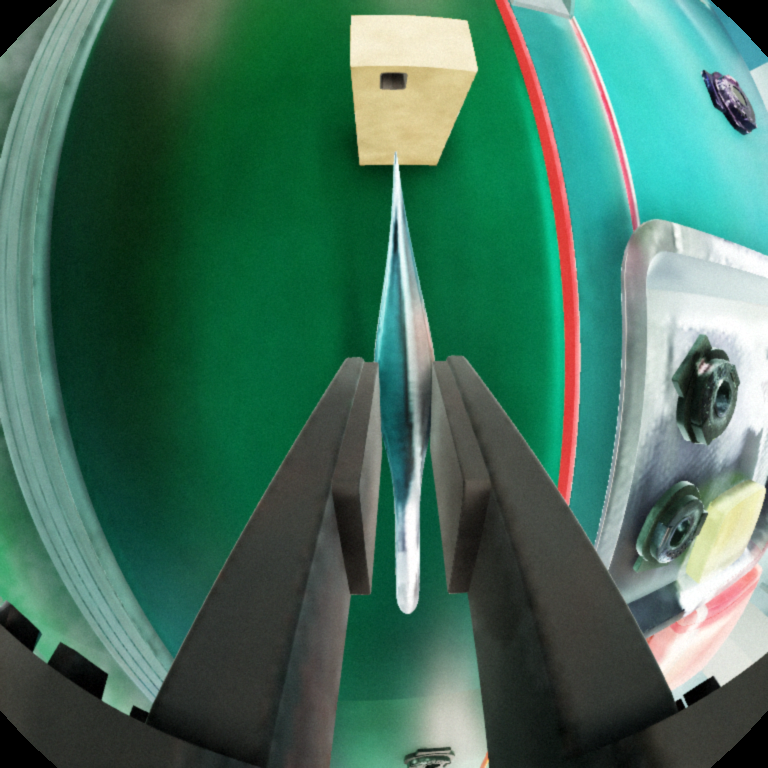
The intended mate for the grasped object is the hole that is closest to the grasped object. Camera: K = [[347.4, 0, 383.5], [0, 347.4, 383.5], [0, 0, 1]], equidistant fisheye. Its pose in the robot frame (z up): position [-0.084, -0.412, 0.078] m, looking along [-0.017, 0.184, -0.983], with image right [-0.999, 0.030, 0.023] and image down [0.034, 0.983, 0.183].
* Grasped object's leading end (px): (395, 154)
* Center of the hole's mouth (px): (393, 81)
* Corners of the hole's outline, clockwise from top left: (381, 73), (406, 73), (404, 89), (380, 89)
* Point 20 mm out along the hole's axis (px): (396, 142)
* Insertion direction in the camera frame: [-0.03, -0.98, -0.18]
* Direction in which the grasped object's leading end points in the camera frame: [-0.04, -0.98, -0.21]
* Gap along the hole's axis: 24.1 mm
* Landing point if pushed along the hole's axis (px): (391, 77)
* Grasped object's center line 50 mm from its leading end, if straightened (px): (402, 371)
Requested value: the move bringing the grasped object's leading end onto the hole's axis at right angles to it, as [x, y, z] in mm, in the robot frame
[-0.6, 0.0, -1.6]
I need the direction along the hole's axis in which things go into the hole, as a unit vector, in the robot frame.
[0.00, -1.00, 0.00]
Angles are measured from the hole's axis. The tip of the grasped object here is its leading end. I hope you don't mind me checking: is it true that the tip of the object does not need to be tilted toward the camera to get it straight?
Yes
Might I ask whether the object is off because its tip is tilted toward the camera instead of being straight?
Yes
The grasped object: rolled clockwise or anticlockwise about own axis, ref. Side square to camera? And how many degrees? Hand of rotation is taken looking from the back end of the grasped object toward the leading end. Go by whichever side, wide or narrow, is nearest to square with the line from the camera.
Clockwise, 5 degrees
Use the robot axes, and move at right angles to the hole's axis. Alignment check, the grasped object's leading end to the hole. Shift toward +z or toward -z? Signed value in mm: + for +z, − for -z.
-1.6
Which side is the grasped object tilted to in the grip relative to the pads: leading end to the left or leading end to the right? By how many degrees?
Left, 1 degree
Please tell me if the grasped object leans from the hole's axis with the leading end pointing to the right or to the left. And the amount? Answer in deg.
0 degrees
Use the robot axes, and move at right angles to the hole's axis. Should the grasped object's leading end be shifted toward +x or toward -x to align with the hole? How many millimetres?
-x, 0.6 mm
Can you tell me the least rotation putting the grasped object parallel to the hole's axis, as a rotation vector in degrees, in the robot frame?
[2, 0, -1]
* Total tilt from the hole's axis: 2 degrees
